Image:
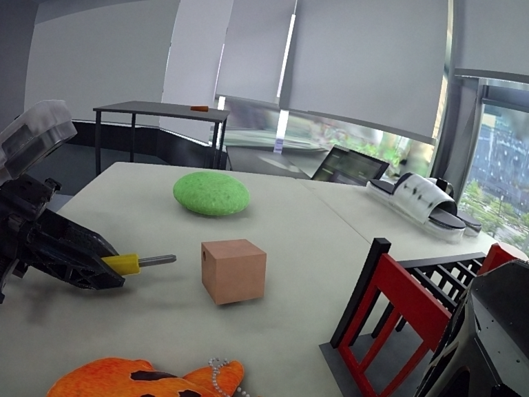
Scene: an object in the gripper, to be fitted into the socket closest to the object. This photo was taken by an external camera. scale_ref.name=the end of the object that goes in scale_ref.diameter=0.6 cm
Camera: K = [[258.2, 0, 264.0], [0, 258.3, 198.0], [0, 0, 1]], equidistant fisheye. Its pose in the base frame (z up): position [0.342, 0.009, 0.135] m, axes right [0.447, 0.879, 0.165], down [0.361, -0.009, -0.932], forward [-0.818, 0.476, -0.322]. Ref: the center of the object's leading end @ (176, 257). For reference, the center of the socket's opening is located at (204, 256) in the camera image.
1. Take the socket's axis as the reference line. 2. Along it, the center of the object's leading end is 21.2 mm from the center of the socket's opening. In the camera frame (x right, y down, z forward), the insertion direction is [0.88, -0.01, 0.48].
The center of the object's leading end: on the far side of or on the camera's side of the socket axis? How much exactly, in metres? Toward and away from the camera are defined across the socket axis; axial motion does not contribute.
Unclear from this view: somewhere between 0.011 m to the camera's side and 0.002 m to the far side. A closer look or another angle would help.
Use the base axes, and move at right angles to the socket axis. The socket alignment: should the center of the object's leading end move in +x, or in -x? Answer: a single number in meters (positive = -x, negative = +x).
-0.001
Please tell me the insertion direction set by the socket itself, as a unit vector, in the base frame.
[0.00, 1.00, 0.00]
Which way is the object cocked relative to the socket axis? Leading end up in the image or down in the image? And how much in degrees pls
Up, 5°
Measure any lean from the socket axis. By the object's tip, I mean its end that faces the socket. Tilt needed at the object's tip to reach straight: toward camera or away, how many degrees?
Away, 8°
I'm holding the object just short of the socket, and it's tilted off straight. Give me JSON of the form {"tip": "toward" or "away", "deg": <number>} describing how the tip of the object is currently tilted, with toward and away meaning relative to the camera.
{"tip": "toward", "deg": 8}
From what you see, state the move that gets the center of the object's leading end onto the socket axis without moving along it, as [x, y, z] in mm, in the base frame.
[0.5, 0.0, -0.2]
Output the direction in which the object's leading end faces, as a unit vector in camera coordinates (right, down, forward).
[0.92, -0.12, 0.37]
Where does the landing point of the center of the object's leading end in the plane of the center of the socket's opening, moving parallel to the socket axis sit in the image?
(204, 255)
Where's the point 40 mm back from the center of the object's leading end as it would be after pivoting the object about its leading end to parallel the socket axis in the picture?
(121, 260)
